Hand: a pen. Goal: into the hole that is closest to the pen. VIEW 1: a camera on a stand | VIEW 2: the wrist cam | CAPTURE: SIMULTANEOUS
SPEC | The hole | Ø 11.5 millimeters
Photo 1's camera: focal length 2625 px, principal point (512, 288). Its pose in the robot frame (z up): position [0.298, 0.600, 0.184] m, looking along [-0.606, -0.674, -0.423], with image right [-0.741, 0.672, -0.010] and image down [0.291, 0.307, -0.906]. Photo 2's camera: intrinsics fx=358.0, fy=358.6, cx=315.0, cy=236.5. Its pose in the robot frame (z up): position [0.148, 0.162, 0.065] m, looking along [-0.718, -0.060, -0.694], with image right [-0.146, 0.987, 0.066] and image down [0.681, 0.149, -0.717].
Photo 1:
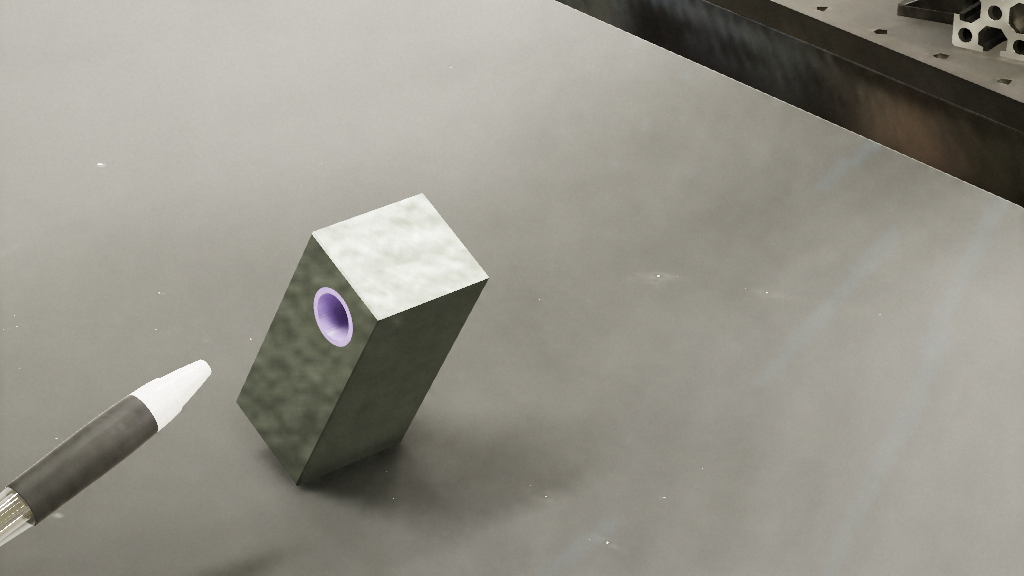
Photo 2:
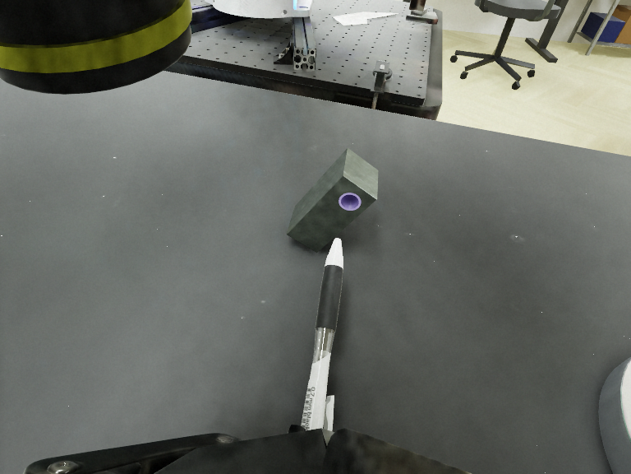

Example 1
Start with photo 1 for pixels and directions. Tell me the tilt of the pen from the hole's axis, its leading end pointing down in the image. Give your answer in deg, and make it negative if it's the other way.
-15.1
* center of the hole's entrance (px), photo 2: (349, 201)
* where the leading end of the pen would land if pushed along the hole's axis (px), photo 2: (342, 204)
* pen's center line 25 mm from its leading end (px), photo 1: (120, 430)
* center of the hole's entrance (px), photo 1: (333, 317)
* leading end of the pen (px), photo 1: (205, 366)
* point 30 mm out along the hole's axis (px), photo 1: (228, 356)
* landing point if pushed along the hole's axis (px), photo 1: (322, 322)

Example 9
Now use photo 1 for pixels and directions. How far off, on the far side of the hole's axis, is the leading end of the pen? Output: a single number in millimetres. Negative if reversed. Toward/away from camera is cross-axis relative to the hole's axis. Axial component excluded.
5.0
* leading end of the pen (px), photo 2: (337, 239)
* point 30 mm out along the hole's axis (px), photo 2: (345, 233)

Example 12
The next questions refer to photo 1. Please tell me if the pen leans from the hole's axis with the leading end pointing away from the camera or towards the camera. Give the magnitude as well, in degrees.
towards, 8.6 deg

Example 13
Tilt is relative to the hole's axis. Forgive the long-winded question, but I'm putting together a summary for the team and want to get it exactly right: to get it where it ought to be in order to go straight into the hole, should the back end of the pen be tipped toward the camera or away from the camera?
Toward
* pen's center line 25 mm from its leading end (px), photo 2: (332, 279)
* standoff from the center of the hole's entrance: 33.3 mm
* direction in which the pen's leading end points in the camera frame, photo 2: [0.15, -0.87, 0.48]
